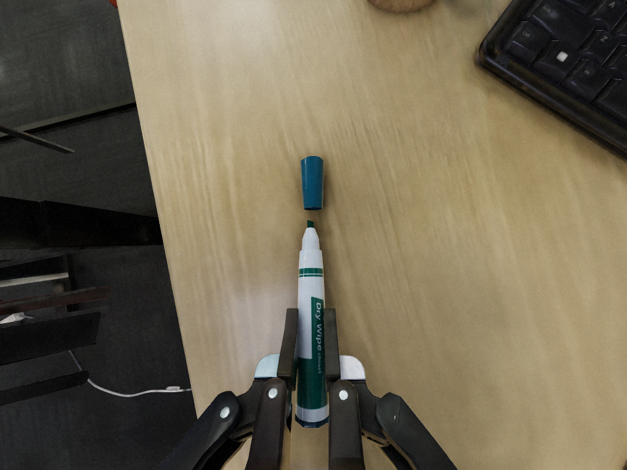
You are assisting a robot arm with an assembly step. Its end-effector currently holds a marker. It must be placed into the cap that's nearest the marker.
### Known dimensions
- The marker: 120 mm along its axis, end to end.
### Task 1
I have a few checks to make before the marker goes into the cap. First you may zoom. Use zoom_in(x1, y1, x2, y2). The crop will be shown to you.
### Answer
zoom_in(260, 170, 360, 270)
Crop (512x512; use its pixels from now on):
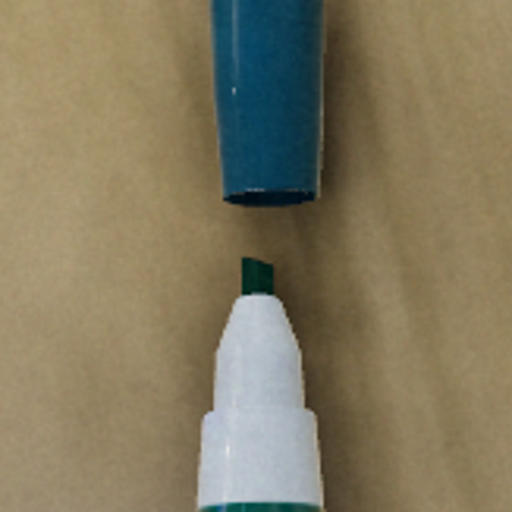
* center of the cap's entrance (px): (271, 198)
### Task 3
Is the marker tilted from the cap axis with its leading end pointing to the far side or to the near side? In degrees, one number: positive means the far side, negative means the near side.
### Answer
15
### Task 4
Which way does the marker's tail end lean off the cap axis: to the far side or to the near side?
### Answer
near side
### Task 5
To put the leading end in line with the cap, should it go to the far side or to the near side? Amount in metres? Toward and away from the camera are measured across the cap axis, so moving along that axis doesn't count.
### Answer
Can't tell exactly from this view: probably between 0.0100 m to the near side and 0.0010 m to the far side. A closer look or another angle would help.
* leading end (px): (254, 254)
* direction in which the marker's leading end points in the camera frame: [-0.01, -0.95, 0.30]
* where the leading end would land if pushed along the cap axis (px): (253, 204)
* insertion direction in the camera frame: [-0.03, -1.00, 0.05]
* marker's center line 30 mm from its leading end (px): (256, 457)
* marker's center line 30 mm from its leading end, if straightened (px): (259, 459)
